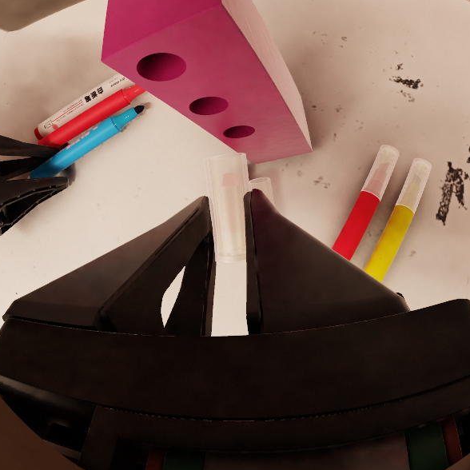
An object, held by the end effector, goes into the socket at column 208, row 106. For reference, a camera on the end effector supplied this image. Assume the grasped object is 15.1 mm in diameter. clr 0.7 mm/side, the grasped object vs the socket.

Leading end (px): [224, 156]
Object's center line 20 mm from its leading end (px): [231, 213]
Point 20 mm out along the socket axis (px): [213, 151]
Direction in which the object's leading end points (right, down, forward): [-0.11, -0.99, 0.05]
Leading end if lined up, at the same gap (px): [214, 166]
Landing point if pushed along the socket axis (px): [217, 91]
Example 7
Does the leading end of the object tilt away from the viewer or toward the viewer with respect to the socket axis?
Toward
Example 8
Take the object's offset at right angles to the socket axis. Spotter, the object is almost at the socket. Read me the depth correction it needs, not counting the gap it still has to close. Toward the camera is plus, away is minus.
-11.5 mm
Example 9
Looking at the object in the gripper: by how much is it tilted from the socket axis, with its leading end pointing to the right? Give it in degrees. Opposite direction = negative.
-1.2
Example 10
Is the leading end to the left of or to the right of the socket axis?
Right
